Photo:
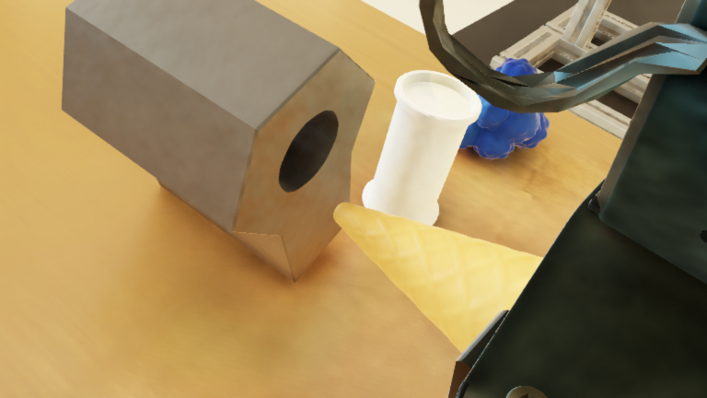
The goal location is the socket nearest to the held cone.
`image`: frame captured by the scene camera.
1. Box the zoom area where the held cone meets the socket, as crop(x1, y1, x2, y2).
crop(130, 8, 520, 398)
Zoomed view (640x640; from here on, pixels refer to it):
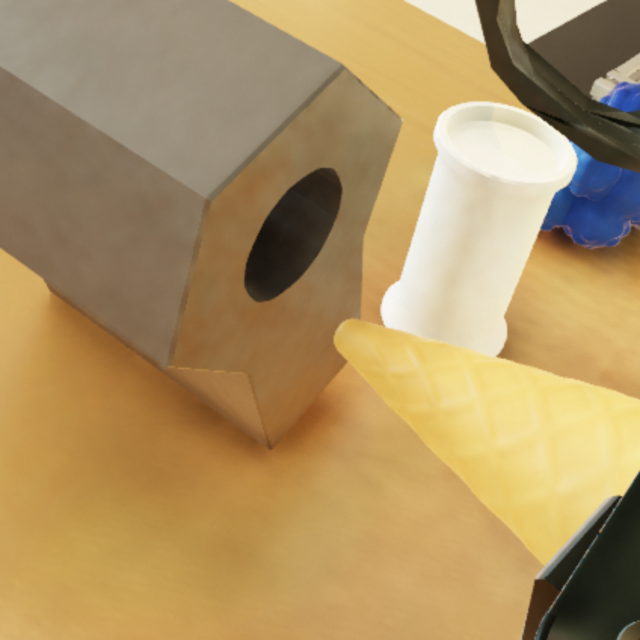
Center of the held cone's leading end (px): (339, 330)
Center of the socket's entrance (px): (294, 236)
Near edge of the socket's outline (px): (267, 215)
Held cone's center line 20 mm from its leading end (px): (443, 392)
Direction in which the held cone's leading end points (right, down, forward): [-0.78, -0.45, 0.44]
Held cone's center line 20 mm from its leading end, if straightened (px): (445, 399)
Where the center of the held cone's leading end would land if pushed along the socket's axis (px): (282, 292)
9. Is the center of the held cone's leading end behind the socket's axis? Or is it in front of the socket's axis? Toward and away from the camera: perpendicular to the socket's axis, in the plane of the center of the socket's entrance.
Behind
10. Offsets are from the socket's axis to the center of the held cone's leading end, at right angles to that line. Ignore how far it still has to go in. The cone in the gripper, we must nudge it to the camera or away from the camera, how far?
To the camera, 7.8 mm.
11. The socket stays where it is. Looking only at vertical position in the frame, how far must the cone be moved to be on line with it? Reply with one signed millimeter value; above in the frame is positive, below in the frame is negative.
+8.4 mm
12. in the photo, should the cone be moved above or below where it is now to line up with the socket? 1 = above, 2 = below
1
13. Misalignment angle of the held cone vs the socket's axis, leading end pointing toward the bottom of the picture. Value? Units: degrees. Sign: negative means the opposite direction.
2
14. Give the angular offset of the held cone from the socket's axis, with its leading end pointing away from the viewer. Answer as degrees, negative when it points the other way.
8
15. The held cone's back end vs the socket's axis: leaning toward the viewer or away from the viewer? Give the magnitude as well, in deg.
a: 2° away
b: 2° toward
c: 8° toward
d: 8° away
c
